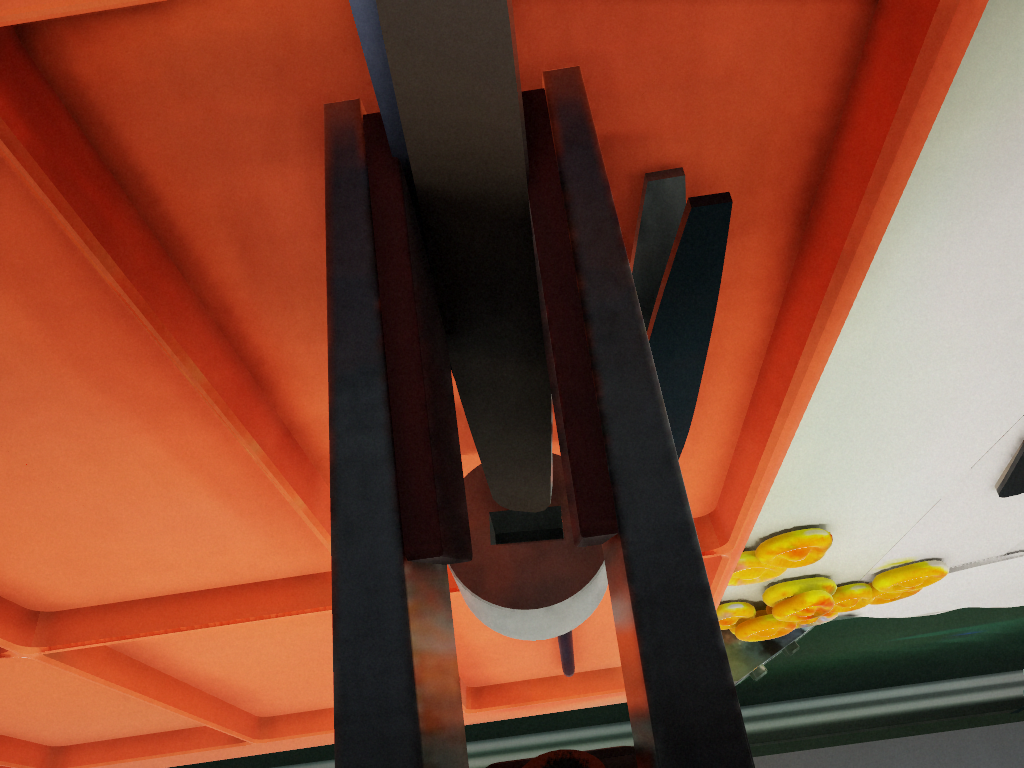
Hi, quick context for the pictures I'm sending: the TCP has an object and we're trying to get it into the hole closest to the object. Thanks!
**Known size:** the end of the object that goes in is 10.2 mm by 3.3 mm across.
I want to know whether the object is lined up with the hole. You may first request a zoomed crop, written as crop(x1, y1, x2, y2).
crop(440, 360, 650, 570)
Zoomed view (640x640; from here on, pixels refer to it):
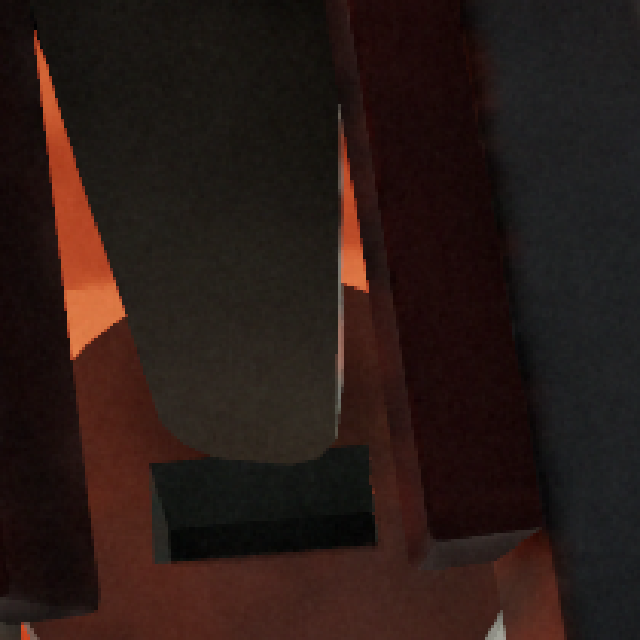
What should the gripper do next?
Roll the object 11 deg counterclockwise, as seen from its rear end. Then guide it straight in.
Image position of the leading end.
(257, 434)
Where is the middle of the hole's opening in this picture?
(262, 502)
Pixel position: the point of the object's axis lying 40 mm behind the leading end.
(180, 35)
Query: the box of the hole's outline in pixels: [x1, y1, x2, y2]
[149, 443, 378, 563]
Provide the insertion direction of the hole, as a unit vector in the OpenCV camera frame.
[0.09, 0.54, 0.84]
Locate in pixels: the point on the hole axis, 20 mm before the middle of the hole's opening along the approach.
(234, 355)
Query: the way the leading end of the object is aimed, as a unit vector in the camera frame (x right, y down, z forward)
[0.09, 0.55, 0.83]
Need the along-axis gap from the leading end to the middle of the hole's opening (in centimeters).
0.98 cm
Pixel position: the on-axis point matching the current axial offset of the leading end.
(249, 435)
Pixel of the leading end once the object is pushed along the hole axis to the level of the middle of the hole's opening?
(269, 502)
